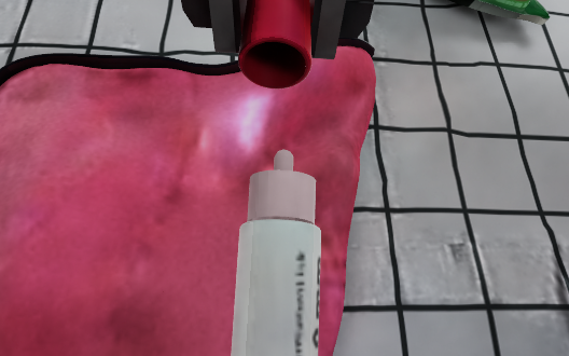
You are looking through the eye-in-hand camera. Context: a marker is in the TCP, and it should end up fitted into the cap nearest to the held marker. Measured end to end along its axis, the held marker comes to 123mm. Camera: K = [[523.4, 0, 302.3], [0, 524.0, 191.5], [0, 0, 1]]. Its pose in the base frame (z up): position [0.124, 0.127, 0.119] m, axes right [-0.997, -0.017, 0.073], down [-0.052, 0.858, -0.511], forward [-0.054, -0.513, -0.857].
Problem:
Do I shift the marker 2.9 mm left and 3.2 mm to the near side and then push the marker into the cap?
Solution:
Not yet. That move goes the wrong way. Swing the marker's back end 15 degrees to the near side, pivoting on its leading end. Shift the marker 2.9 mm left and 3.2 mm to the far side. Then slide it straight in.
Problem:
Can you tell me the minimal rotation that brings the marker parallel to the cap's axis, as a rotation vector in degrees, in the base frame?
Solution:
[15, 0, 0]
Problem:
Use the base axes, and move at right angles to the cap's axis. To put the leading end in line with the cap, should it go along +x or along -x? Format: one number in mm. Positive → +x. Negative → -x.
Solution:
+2.9
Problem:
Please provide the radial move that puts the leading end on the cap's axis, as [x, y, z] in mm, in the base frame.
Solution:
[2.9, 0.0, -3.2]
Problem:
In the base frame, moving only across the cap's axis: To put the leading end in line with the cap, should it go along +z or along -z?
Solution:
-z
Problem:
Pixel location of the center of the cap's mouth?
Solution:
(274, 65)
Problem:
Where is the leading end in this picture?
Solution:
(284, 150)
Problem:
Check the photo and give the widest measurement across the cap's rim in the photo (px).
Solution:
62
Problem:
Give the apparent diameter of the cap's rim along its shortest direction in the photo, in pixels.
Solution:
44
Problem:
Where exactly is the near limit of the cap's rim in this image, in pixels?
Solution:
(275, 41)
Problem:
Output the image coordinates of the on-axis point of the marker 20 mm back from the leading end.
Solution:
(279, 253)
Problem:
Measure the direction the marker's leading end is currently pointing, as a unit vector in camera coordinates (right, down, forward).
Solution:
[0.03, -0.96, 0.27]
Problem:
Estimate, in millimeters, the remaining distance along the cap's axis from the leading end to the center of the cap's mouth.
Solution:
25.1 mm
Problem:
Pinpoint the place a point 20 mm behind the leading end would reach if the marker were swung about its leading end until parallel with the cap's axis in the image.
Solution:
(280, 244)
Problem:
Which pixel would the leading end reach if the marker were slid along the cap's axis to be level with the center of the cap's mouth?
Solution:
(288, 55)
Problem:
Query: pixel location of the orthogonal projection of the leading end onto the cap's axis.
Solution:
(269, 158)
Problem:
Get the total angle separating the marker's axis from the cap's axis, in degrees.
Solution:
15
